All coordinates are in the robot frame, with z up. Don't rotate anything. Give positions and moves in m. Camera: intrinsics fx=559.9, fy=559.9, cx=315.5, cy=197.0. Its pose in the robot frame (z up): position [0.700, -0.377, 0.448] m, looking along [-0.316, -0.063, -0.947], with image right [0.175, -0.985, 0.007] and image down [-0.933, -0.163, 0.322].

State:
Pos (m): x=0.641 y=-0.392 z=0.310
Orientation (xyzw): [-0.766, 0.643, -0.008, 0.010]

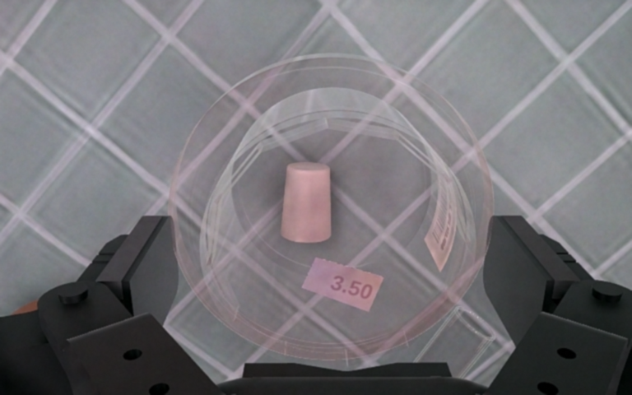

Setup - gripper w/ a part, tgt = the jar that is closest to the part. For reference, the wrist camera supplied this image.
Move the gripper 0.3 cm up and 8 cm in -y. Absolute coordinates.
x=0.641 y=-0.472 z=0.313
